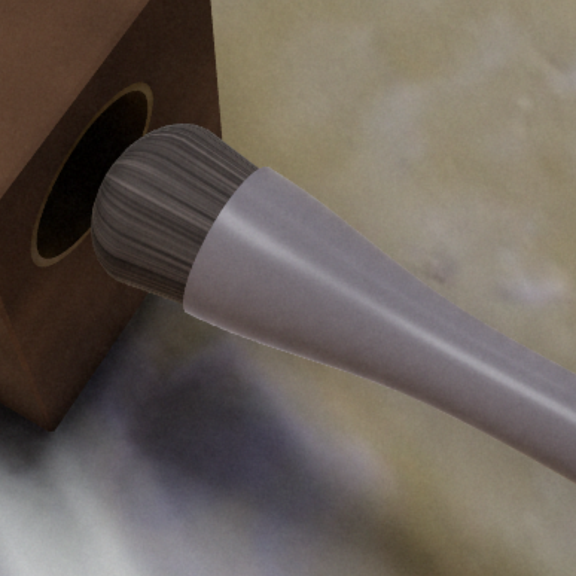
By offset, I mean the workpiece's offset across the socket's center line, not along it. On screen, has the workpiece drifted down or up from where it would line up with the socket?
Up
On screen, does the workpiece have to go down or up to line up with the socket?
Down
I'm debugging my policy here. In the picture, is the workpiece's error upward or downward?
Upward
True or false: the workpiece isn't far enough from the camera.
True
